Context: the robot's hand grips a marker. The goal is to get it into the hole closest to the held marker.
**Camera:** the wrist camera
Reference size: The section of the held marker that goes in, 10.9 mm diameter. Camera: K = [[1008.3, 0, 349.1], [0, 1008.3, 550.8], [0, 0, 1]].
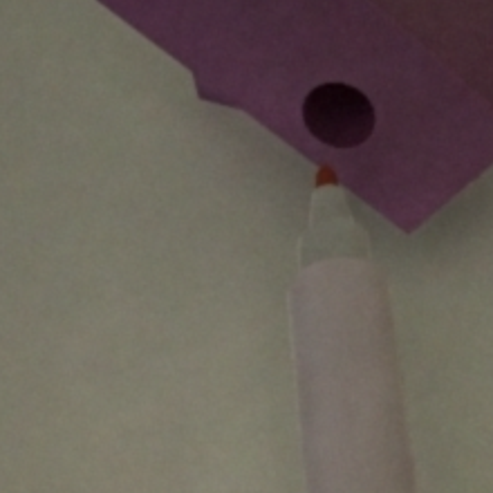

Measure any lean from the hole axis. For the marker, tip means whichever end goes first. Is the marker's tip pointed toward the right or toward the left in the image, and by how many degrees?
Toward the left, 16°
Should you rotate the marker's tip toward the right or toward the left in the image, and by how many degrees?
Toward the right, 16°
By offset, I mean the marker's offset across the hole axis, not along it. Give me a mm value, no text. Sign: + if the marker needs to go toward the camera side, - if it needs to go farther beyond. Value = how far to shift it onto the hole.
-0.7
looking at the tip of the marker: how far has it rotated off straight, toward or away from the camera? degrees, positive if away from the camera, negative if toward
-4°
